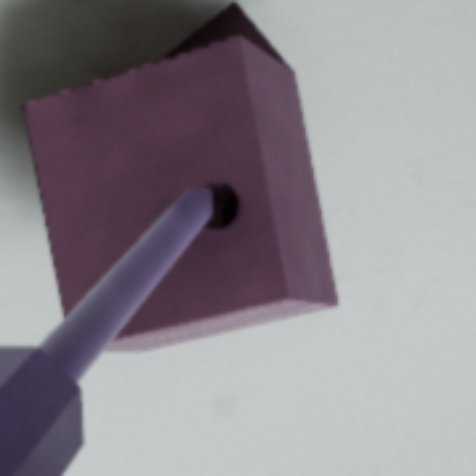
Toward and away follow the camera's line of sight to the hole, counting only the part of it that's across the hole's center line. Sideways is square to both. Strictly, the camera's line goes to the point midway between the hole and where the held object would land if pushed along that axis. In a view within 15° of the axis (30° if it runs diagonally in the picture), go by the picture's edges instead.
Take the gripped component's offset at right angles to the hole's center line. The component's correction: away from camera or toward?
Toward the camera.
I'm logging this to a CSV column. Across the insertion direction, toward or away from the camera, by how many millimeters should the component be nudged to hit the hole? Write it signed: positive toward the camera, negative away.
1.2
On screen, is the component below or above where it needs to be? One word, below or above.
above
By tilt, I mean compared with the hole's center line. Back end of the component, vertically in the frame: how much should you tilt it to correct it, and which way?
12°, up
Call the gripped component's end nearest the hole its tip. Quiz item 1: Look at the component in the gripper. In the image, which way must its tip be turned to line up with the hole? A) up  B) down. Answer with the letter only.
B
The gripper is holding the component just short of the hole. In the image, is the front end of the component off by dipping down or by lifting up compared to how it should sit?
up
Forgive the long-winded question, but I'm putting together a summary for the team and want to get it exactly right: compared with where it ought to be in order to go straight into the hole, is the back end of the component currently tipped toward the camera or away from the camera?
Toward
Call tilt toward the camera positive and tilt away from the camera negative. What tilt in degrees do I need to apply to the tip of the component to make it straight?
+14°
